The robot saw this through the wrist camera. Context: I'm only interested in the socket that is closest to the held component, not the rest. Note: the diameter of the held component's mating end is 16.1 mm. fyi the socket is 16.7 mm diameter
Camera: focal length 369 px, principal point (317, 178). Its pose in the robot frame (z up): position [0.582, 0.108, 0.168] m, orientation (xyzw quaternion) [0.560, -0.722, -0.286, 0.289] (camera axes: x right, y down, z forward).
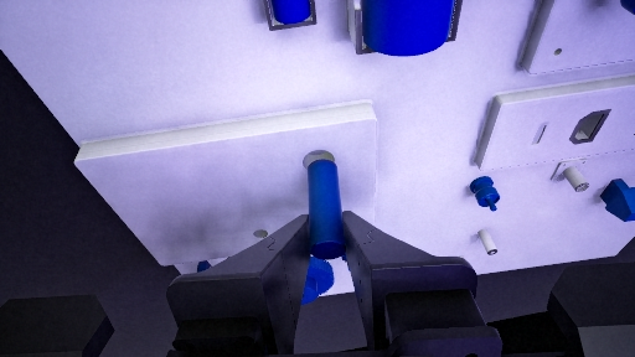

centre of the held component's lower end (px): (322, 169)
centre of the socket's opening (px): (318, 161)
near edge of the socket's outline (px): (316, 150)
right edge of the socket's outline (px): (334, 159)
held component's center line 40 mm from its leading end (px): (326, 232)
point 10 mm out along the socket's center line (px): (320, 175)
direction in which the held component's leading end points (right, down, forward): [-0.04, -0.74, 0.67]
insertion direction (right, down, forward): [-0.10, -0.74, 0.67]
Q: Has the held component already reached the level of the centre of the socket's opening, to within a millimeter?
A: no
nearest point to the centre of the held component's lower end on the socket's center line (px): (319, 166)
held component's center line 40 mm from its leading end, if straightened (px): (331, 232)
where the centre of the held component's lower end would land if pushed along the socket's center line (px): (321, 164)
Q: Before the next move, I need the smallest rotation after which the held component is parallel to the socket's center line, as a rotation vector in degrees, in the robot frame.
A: [3, 0, 0]
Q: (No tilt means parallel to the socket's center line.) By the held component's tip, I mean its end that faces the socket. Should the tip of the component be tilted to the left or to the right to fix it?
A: The tip should be tilted to the left.
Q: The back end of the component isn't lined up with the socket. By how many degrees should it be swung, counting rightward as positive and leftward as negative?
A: +3°
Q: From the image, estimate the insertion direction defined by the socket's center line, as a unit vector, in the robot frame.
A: [0.00, 0.00, -1.00]
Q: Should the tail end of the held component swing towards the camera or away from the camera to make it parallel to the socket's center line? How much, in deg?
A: 0 degrees
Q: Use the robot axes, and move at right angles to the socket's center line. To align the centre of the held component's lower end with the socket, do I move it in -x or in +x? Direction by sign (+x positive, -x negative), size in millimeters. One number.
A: +2.4
